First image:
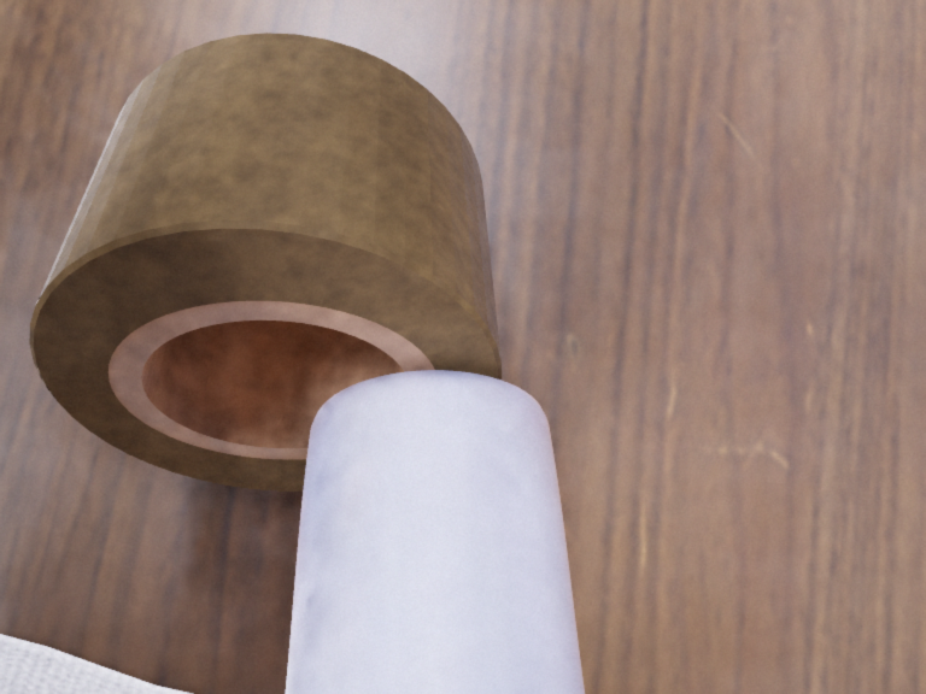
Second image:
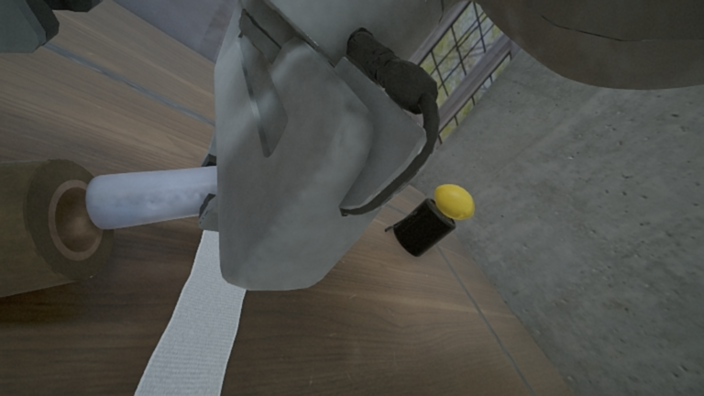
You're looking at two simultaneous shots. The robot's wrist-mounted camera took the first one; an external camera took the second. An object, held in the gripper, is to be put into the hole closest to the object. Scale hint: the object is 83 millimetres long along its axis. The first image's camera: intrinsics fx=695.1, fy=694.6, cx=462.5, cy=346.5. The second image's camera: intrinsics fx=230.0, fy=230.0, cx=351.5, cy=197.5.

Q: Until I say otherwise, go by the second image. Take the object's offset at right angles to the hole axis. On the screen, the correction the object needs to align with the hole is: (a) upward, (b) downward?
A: (b) downward

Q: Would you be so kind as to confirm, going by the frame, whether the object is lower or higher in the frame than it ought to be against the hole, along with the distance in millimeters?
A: Higher, 7.5 mm

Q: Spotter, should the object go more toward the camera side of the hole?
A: Yes

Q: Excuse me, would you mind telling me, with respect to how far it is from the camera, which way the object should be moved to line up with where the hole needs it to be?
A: Nearer the camera

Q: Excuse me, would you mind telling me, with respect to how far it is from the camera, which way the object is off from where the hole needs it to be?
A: Too far from the camera
